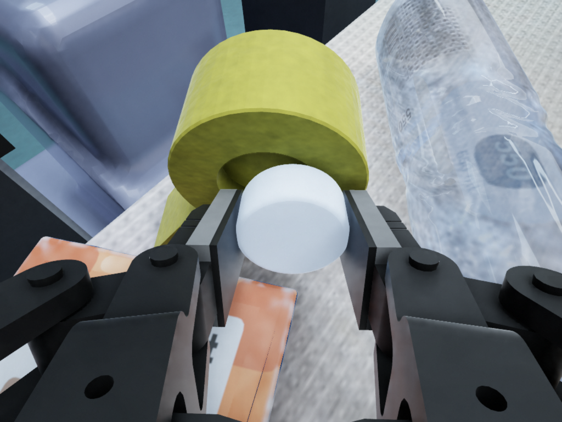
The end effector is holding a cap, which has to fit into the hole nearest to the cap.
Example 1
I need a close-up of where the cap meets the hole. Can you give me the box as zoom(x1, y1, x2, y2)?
zoom(130, 30, 440, 340)
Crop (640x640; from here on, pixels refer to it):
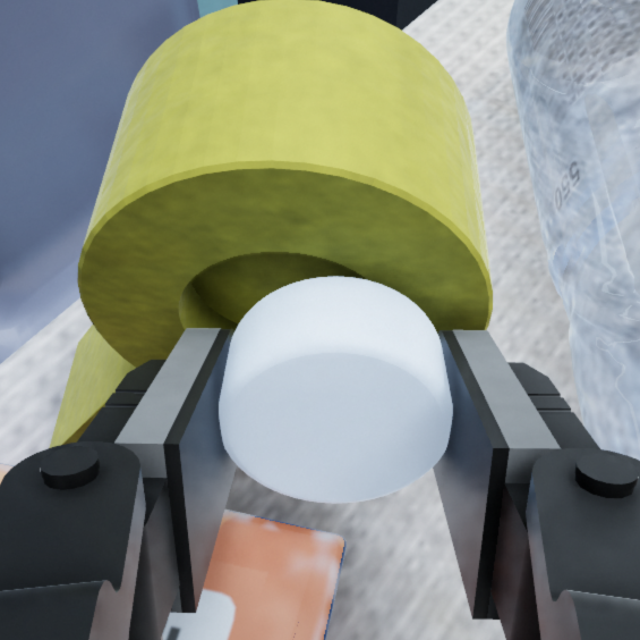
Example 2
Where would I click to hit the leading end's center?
(335, 361)
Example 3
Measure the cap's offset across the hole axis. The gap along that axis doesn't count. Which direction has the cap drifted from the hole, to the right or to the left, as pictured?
It has drifted to the right.
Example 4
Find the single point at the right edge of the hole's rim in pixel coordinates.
(390, 329)
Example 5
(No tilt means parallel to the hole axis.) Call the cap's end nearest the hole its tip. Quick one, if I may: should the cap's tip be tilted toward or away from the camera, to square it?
Toward
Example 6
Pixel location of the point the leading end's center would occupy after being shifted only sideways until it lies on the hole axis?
(282, 358)
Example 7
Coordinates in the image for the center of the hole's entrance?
(285, 323)
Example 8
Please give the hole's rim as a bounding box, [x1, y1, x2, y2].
[178, 251, 391, 377]
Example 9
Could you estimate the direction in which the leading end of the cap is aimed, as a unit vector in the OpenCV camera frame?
[0.03, -0.67, 0.74]
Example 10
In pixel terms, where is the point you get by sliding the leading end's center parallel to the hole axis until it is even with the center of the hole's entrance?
(336, 326)
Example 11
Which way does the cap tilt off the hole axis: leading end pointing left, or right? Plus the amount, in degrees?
0°
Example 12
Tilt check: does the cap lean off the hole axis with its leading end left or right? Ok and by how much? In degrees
0°
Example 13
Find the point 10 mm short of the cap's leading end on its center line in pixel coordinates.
(334, 408)
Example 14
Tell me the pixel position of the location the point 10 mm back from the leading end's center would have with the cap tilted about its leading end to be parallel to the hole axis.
(333, 420)
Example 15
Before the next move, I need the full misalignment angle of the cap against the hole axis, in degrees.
17
